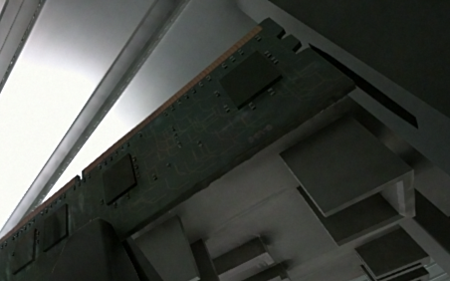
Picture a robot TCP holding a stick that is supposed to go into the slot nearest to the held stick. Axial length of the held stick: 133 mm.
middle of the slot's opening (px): (353, 77)
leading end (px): (305, 45)
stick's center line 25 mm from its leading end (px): (195, 128)
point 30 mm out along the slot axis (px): (221, 169)
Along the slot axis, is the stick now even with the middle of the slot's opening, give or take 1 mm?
no
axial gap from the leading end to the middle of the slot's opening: 4 mm
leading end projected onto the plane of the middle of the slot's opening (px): (325, 30)
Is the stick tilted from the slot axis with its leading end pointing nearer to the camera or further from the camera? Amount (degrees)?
0°
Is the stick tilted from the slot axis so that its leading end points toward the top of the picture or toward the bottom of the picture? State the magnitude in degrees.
1° down
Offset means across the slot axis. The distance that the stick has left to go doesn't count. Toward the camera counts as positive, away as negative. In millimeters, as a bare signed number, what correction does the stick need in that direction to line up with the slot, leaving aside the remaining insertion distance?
-3
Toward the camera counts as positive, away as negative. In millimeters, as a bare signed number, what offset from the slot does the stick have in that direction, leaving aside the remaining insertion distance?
3
